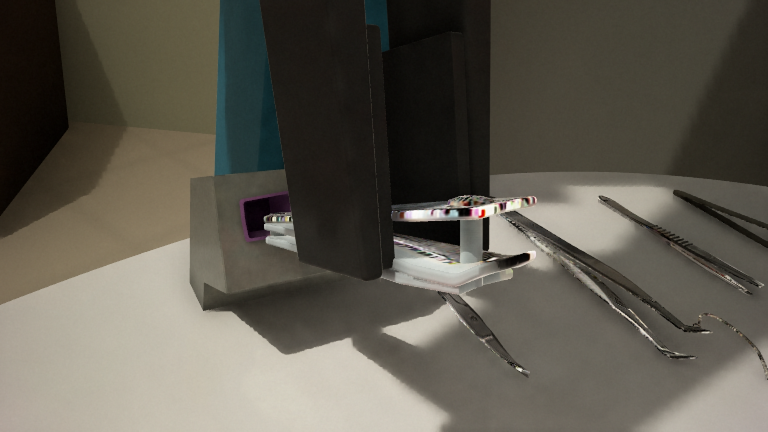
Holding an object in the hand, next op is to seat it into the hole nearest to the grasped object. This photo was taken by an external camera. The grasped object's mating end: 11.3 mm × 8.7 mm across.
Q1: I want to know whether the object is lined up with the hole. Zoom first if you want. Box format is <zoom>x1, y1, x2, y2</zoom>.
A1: <zoom>210, 170, 320, 280</zoom>
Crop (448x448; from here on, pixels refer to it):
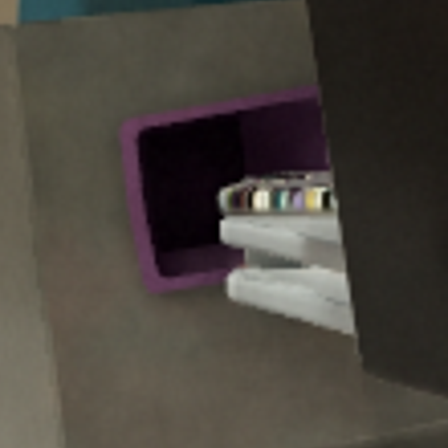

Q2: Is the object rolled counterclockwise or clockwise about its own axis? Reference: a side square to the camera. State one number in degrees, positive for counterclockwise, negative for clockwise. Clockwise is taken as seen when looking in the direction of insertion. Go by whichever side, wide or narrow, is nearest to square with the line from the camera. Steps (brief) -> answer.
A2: Across its leading end, its midline runs from (256, 173) to (263, 287)
Square to the camera, that would run from (266, 173) to (253, 287)
So it's rolled about 11° counterclockwise
=> 11

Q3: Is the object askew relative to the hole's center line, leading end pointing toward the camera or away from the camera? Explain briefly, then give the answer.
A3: If it were straight, the object would be seen about 21° from end-on
It's seen about 27° from end-on
Its rear end leans 27 - 21 = 6° away from the camera, so its leading end points toward the camera
=> toward

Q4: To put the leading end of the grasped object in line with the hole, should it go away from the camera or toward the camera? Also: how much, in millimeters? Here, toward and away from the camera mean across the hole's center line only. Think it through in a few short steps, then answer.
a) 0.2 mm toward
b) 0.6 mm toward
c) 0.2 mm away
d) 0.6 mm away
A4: Leading end at (259, 230), hole at (240, 186)
Gap along the axis ≈ 2.7 mm
Pushed straight in, it lands at (244, 228)
Its miss has a component of 9.3 px away from the camera
Scale that way ≈ 14.43 px/mm
Offset = 9.3 / 14.43 = 0.6 mm
=> b

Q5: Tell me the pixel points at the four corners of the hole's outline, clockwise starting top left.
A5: (133, 119), (323, 96), (341, 250), (153, 280)

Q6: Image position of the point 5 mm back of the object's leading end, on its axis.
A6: (296, 234)

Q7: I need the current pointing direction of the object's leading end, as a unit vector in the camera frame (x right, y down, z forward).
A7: [-0.62, -0.03, 0.78]

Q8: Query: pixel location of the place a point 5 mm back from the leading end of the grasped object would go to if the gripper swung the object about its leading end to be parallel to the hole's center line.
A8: (289, 234)

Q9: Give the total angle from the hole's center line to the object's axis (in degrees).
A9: 6 degrees
